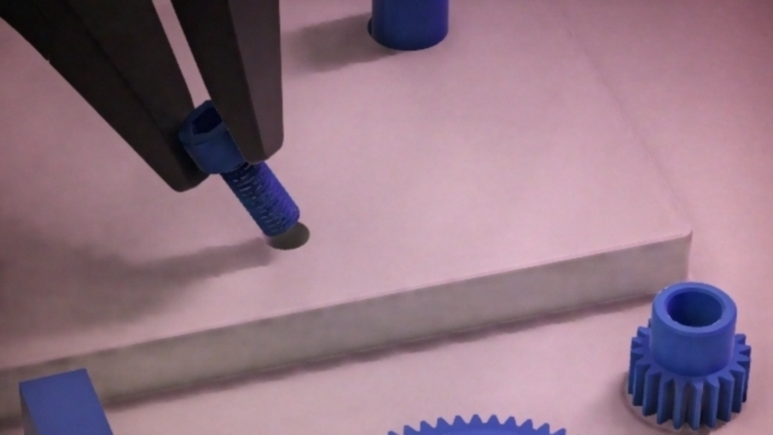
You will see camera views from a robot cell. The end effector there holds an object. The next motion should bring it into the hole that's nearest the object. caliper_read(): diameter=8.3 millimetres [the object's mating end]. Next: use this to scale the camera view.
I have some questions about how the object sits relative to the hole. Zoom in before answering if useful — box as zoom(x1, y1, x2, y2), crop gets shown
zoom(180, 50, 390, 260)
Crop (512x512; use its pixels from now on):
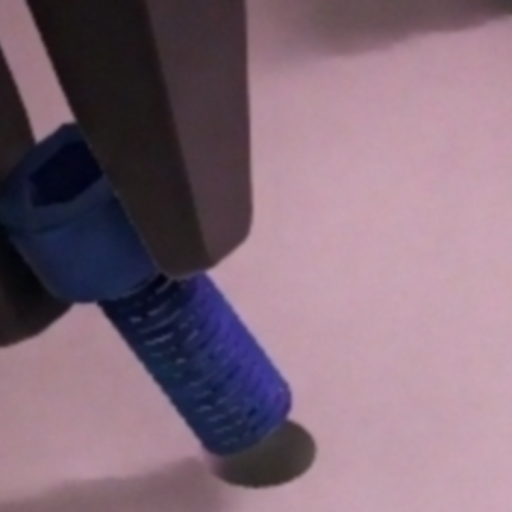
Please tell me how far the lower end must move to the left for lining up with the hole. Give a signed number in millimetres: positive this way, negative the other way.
-0.7
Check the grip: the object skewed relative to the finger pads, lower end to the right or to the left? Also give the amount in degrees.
Left, 3.0°
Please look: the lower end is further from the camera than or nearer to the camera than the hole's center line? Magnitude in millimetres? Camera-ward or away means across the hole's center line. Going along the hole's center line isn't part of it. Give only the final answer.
Nearer, 3.3 mm
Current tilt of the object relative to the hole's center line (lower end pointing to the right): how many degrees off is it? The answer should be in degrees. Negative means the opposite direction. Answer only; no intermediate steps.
27.6
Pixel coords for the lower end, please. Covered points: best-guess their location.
(248, 419)
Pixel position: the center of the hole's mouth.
(257, 449)
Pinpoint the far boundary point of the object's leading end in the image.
(248, 386)
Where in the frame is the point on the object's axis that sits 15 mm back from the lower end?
(156, 287)
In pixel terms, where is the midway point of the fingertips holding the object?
(143, 286)
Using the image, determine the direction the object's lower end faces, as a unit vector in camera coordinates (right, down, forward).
[0.46, 0.68, 0.58]
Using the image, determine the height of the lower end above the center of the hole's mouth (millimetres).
5.7 mm
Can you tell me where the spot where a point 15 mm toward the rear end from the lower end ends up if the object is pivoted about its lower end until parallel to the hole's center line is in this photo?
(246, 267)
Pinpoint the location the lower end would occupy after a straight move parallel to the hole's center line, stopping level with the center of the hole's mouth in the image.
(249, 476)
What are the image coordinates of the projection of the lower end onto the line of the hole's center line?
(257, 393)
